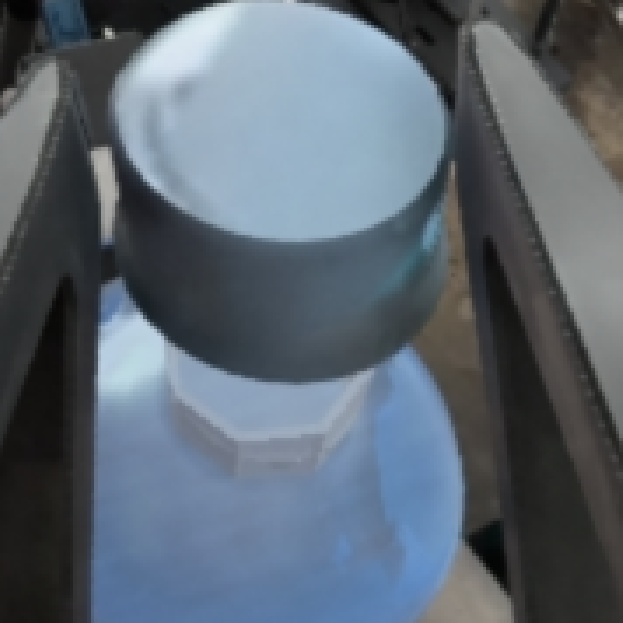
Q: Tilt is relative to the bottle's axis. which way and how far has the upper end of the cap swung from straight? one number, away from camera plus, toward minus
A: +5°

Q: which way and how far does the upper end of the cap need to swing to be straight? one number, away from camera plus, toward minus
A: -5°

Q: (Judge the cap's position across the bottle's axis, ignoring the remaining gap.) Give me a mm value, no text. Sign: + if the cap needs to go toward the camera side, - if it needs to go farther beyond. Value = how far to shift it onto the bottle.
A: -4.4
